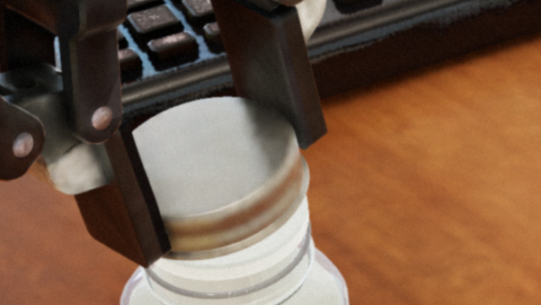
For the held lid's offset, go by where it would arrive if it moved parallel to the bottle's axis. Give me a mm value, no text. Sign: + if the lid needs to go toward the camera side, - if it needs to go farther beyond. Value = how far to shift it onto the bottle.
-1.6

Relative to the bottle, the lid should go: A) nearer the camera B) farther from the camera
B

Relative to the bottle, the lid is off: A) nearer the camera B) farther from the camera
A

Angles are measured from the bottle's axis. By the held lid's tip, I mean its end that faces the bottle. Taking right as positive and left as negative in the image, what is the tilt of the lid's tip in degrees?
6.8°

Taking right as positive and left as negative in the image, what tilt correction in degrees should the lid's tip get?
-6.8°

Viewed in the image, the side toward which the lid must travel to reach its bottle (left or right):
Right

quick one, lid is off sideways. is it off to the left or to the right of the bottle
to the left
